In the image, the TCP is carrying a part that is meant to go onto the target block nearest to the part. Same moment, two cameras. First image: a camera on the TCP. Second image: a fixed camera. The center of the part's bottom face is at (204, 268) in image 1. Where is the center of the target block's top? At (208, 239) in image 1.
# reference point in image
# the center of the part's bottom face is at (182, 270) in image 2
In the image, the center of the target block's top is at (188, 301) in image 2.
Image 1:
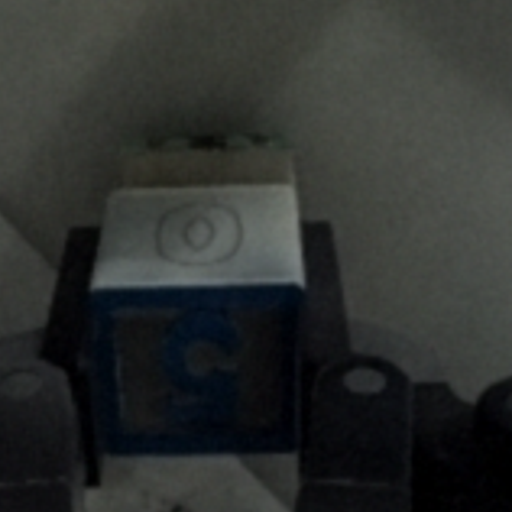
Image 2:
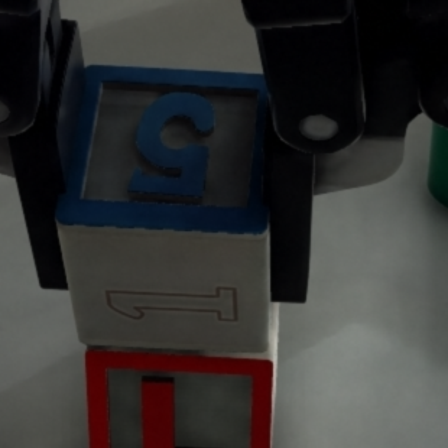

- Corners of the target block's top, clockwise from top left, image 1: (116, 153), (293, 146), (298, 324), (126, 330)
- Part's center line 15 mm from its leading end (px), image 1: (202, 320)
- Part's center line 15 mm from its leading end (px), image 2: (177, 211)
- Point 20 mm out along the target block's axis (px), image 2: (188, 194)
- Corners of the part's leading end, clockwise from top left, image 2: (101, 192), (280, 202), (268, 354), (76, 344)
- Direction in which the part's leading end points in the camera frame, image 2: [-0.05, 0.56, 0.82]
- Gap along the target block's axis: 8 mm
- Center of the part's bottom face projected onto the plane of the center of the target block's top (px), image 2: (182, 312)
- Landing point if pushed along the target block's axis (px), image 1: (205, 259)
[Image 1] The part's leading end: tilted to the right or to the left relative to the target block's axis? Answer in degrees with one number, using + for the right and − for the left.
0
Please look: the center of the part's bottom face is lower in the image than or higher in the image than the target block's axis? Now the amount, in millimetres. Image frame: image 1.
Lower, 3 mm
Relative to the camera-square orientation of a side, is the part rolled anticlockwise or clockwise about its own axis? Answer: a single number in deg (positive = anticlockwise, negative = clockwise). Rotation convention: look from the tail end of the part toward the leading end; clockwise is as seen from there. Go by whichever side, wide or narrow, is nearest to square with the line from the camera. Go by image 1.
+4
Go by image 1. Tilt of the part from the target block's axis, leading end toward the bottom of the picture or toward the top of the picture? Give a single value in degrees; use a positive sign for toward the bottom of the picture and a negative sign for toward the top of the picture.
-21
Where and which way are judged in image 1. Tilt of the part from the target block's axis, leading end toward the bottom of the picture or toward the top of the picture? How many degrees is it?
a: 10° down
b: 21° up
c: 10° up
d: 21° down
b
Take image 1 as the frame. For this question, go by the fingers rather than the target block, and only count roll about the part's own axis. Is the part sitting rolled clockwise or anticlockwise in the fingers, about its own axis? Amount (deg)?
0°
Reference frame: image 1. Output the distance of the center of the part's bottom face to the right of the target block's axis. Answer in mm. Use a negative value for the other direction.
0
